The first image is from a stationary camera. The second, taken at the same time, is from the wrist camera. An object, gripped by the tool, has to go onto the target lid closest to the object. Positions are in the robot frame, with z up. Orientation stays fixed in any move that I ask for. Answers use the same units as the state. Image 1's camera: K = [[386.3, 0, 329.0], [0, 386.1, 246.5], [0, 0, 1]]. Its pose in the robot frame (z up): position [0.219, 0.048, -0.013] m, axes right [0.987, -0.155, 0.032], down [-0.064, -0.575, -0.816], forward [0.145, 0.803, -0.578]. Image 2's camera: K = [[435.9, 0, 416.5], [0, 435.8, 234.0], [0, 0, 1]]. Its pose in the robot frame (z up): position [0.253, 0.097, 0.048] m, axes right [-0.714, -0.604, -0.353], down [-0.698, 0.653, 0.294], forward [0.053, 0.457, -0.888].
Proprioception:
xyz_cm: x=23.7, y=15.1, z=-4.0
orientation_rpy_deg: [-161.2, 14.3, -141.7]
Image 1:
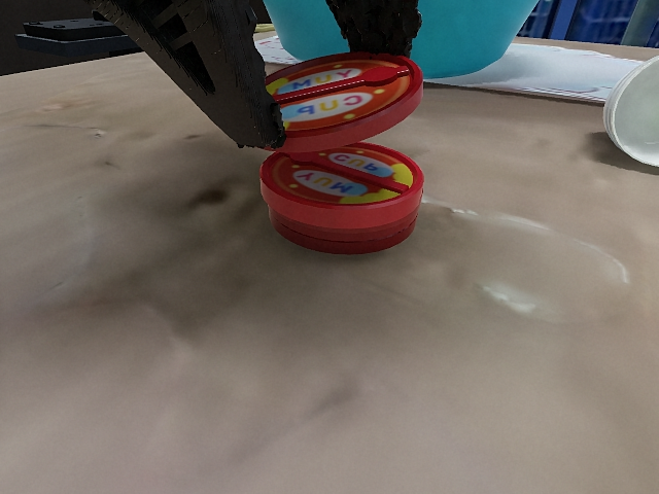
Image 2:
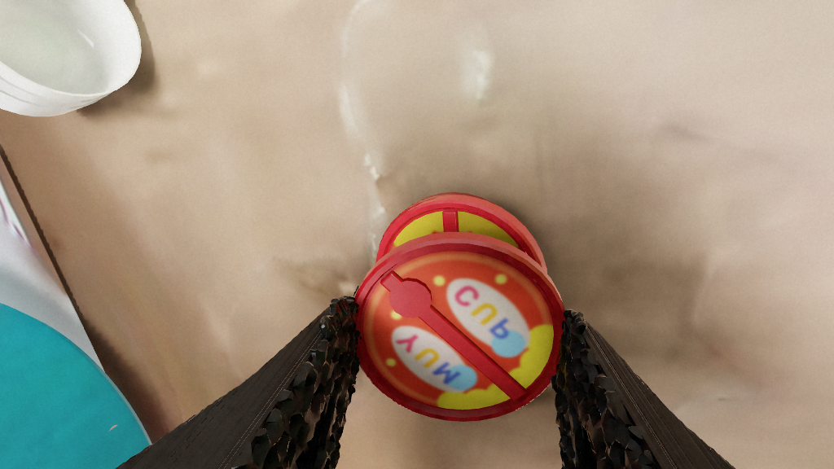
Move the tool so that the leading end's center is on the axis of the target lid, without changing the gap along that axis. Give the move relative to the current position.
x=0.6, y=0.3, z=0.0
